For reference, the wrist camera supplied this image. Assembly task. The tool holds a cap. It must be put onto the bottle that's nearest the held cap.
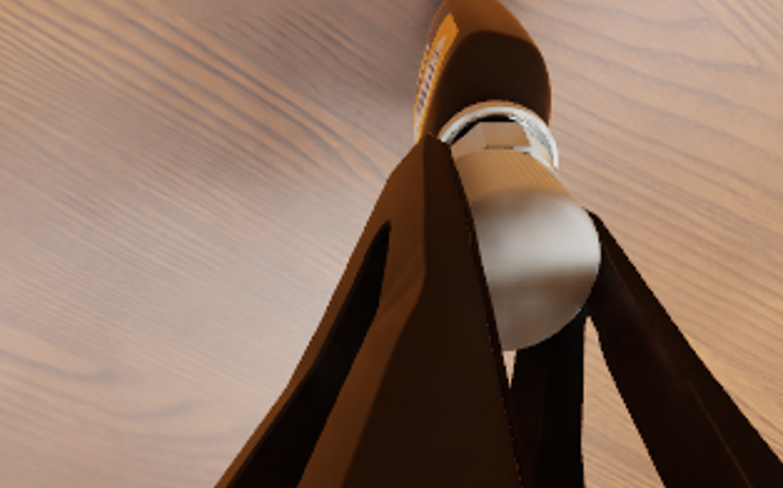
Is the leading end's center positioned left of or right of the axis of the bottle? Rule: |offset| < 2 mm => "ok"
left
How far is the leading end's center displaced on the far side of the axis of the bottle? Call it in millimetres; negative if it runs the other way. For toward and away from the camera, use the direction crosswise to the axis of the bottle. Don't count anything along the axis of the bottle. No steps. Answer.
-6.1
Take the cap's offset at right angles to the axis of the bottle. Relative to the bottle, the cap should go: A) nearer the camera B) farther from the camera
B
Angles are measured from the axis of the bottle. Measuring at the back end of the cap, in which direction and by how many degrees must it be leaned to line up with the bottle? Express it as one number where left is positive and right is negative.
+8.7°
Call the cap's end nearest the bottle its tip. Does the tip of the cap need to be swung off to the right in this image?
Yes.
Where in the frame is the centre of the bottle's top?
[504, 194]
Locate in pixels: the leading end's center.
[488, 226]
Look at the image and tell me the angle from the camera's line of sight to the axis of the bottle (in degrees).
31.3
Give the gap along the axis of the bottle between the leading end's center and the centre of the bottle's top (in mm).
18.8
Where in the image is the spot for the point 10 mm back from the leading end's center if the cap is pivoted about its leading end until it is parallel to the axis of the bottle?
[496, 260]
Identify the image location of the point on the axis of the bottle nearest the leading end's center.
[521, 246]
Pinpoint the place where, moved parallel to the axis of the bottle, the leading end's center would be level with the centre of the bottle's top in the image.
[476, 176]
